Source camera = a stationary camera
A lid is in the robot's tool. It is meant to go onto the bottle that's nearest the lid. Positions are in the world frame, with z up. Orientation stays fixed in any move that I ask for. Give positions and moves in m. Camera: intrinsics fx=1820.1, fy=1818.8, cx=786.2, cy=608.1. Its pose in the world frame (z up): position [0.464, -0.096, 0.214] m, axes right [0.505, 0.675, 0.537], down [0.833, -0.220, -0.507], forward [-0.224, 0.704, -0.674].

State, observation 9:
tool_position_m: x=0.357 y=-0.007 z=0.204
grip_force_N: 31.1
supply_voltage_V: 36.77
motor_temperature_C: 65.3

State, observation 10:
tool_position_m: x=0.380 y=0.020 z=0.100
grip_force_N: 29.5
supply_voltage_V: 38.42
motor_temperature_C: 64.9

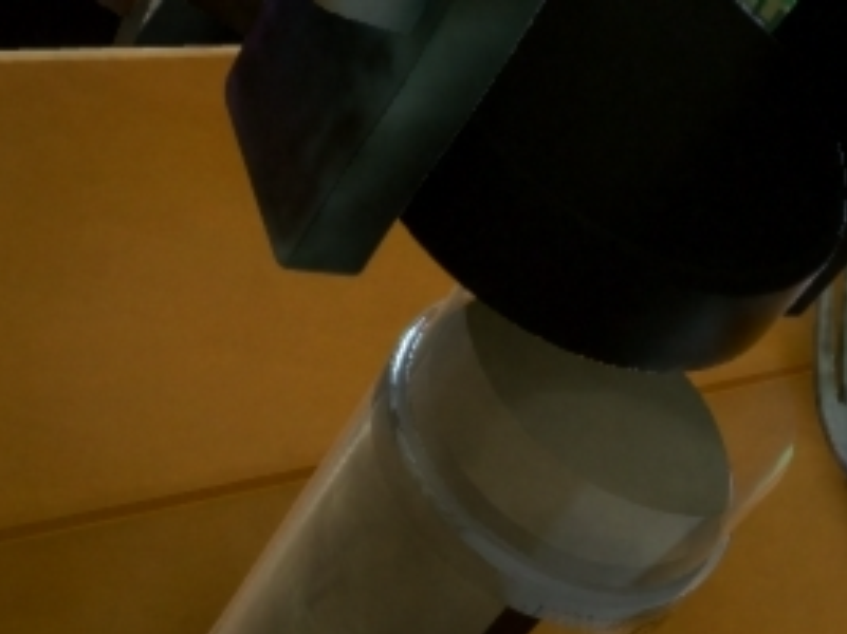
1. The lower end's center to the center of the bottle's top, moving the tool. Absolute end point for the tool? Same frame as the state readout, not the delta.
x=0.388 y=0.035 z=0.068
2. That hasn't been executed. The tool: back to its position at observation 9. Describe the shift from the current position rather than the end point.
x=-0.023 y=-0.027 z=0.104
